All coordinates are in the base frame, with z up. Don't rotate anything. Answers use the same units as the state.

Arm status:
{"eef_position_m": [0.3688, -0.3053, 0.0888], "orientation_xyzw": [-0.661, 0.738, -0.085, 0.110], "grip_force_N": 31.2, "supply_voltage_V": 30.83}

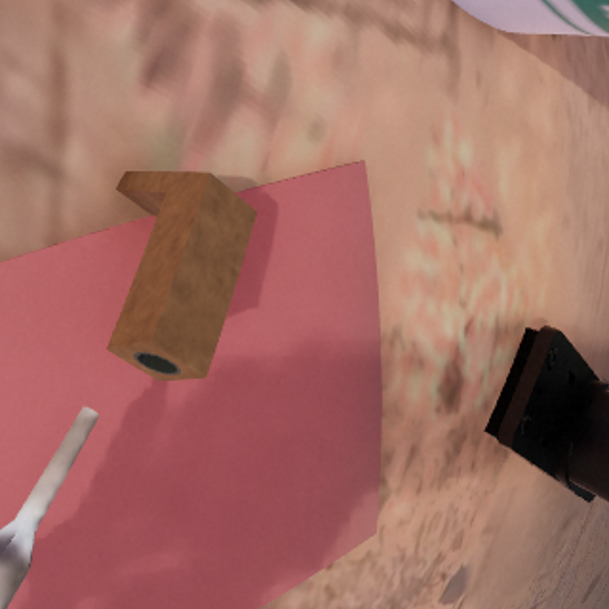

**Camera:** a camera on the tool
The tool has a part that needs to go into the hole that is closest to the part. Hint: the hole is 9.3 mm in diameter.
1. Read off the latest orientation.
[-0.661, 0.738, -0.085, 0.110]
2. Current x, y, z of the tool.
[0.3688, -0.3053, 0.0888]
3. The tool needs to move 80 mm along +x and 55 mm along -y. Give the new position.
[0.4488, -0.3603, 0.0888]
